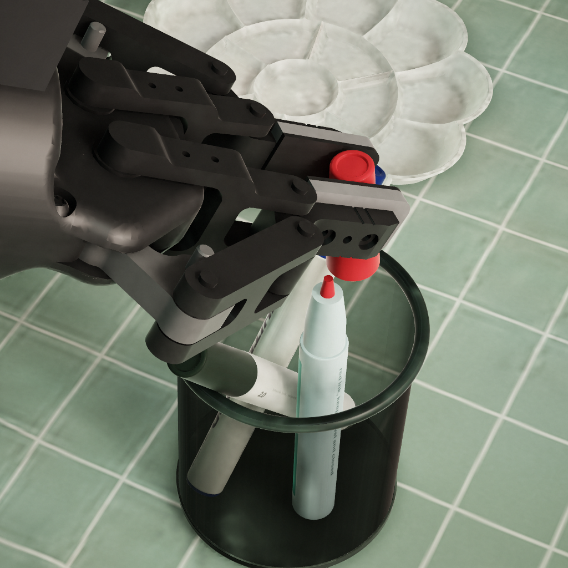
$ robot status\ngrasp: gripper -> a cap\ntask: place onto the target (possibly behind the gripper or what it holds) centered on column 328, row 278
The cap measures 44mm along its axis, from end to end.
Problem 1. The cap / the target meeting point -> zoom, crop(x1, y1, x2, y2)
crop(300, 220, 410, 330)
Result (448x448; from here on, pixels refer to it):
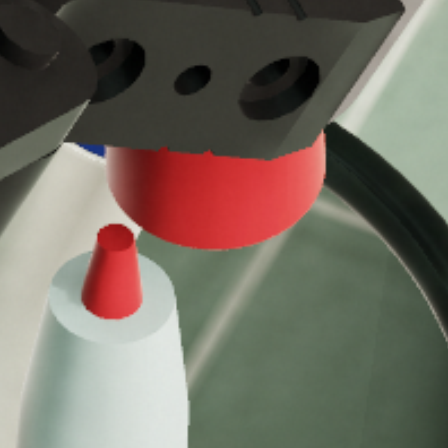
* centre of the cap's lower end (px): (215, 166)
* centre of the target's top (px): (115, 237)
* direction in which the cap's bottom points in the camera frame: [0.04, 0.64, 0.77]
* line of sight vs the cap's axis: 40°
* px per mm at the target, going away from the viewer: 9.6
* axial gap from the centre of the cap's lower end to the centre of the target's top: 5 mm
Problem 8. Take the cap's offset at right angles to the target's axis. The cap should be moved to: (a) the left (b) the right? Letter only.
a
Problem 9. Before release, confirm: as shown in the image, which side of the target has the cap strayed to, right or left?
Right
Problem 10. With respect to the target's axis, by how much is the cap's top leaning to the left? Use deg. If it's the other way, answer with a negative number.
3
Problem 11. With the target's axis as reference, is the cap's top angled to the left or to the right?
left
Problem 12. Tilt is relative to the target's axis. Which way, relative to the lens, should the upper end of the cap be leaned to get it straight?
Away from the lens
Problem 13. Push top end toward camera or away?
away
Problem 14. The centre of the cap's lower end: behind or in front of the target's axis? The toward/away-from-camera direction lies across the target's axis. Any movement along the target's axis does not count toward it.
behind
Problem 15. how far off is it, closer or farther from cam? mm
farther, 4 mm
